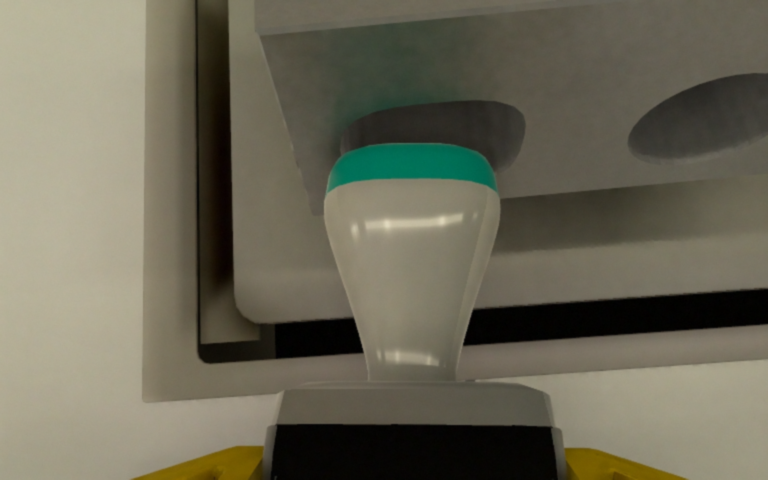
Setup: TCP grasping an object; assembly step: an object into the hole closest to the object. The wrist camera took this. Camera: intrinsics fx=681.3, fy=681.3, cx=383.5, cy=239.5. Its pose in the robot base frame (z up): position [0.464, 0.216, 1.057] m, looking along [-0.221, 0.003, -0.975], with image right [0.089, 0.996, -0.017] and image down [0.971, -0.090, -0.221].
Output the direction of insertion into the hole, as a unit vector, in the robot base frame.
[-0.98, 0.00, -0.20]
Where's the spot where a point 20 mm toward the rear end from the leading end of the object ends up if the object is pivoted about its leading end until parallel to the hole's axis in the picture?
(424, 279)
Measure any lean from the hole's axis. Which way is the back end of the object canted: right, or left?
It's canted left.
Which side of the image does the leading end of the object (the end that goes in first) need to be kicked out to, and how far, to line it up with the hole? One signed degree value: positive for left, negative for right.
5°
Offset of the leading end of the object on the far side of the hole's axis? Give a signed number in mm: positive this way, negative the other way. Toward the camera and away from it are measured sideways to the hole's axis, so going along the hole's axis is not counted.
0.0
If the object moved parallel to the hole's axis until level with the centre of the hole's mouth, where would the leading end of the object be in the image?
(409, 153)
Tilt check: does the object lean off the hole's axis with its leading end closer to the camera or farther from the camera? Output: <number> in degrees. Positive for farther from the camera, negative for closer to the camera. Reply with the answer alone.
1
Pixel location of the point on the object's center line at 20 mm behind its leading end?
(411, 279)
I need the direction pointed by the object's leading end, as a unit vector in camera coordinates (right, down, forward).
[0.01, -0.91, 0.42]
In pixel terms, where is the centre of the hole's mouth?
(432, 150)
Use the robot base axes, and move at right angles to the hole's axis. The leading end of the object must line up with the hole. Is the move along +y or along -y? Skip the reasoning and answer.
+y
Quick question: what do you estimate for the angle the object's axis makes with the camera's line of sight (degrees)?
59
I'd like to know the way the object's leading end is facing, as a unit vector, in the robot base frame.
[-0.97, 0.10, -0.21]
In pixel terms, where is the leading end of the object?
(411, 166)
